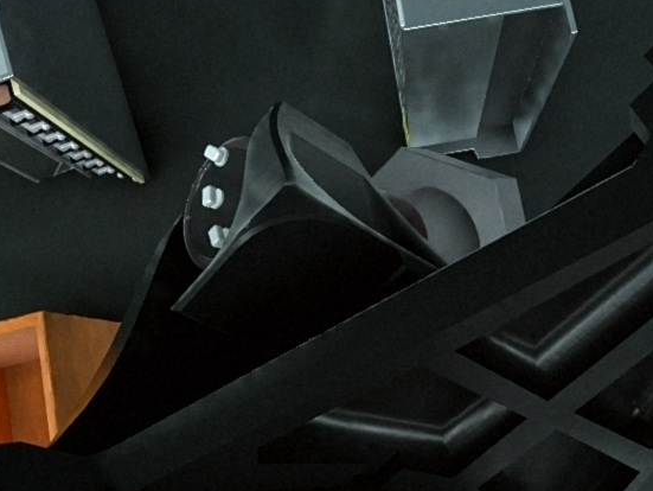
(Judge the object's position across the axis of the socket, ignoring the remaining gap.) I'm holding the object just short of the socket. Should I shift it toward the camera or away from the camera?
I should shift it toward the camera.
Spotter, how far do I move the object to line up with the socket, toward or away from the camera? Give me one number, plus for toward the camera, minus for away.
+3.2 mm
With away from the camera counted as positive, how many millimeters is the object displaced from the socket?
3.2 mm
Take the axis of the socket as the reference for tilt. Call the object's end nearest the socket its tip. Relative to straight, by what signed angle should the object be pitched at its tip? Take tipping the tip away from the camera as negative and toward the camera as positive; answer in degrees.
-12°
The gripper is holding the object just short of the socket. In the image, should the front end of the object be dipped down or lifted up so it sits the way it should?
up
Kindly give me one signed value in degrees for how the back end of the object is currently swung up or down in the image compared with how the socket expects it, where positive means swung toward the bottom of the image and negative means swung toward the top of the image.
-18°
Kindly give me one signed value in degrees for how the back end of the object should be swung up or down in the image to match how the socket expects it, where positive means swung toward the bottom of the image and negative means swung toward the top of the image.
+18°
